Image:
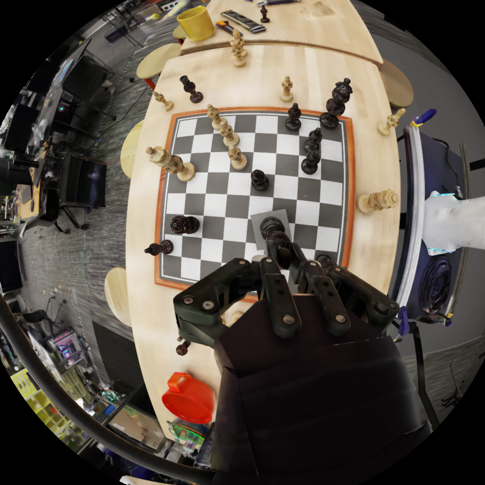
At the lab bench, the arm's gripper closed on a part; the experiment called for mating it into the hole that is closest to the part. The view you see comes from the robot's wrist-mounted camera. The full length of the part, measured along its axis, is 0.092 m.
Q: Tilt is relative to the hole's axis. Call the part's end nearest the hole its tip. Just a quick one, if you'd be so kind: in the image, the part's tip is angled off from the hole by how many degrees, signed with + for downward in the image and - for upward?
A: -20°
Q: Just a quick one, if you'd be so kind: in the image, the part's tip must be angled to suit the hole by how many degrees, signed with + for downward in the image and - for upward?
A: +20°
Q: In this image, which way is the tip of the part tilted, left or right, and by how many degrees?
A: Left, 8 degrees
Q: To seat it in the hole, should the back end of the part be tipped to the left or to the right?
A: left
